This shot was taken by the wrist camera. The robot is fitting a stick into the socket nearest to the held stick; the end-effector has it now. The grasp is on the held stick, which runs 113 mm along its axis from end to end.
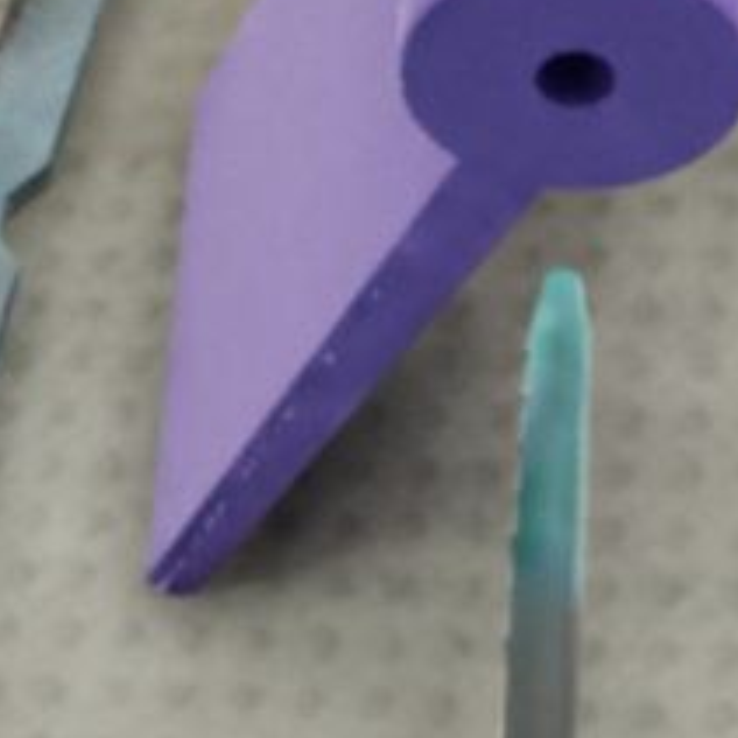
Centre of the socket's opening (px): (575, 79)
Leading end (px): (562, 280)
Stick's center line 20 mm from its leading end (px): (545, 599)
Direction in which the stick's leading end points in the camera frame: [0.06, -0.85, 0.52]
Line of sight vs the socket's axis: 49 deg
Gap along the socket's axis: 10 mm
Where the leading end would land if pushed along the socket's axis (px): (566, 136)
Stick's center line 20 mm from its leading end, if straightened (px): (553, 596)

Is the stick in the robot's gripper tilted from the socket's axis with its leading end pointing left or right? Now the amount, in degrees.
Right, 1 deg

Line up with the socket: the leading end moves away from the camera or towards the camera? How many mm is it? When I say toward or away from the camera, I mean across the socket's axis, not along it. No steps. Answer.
Towards, 5 mm

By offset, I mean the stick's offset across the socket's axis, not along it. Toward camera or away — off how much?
5 mm away from the camera.
